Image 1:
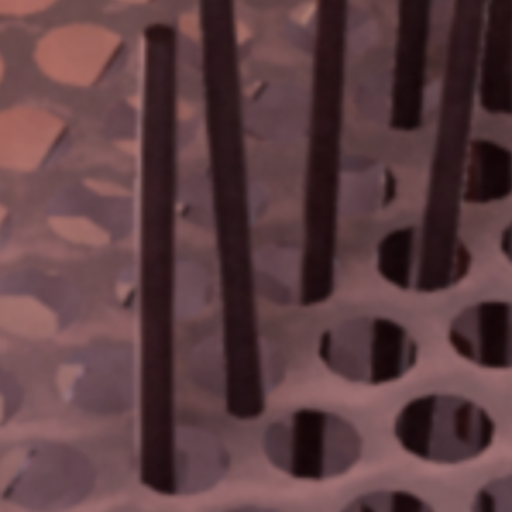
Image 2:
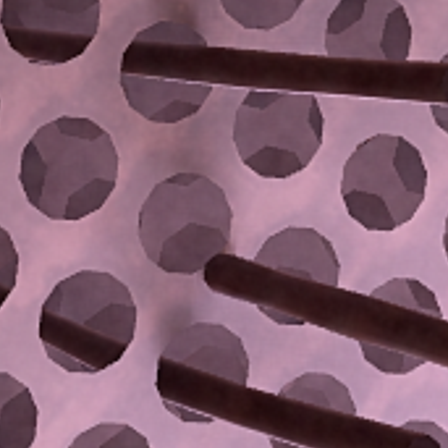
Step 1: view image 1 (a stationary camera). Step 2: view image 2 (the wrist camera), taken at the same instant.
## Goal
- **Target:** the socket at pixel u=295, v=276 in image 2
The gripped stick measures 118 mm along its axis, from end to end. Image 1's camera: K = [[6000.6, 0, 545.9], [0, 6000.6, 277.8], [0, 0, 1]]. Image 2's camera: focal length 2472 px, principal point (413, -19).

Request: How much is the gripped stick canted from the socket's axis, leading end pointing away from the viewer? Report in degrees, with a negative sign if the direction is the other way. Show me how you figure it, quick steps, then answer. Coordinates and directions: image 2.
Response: If it were straight, the gripped stick would be seen about 26° from end-on
It's seen about 19° from end-on
Its rear end leans 26 - 19 = 7° toward the viewer, so its leading end points away from the viewer
Answer: 7

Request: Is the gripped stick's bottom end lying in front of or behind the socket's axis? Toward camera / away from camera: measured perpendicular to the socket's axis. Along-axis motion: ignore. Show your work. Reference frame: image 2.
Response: Image 2: leading end at (222, 273), socket at (295, 276)
Image 1: leading end at (245, 406), socket at (312, 444)
Let g be the gap along the axis, d the offset away from image 2's camera, and s the offset downward in image 2
s ≈ 1.3 mm
In image 2 it looks -5.6 mm out along the axis: 0.47 g + 0.88 d - 0.01 s = -5.6
In image 1 it looks 2.8 mm out along the axis: 0.72 g - 0.5 d - 0.49 s = 2.8
Solving: g = 0.3 mm, d = -6.5 mm
Answer: in front
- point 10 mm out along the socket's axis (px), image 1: (316, 354)
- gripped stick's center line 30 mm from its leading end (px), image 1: (224, 104)
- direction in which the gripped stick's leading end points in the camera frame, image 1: [0.03, 0.79, 0.61]
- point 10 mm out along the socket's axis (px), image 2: (354, 292)
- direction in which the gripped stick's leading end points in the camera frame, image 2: [-0.39, 0.01, 0.92]
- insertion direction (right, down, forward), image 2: [-0.50, -0.02, 0.87]
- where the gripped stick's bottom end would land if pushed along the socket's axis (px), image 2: (220, 272)
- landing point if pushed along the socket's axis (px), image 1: (245, 409)
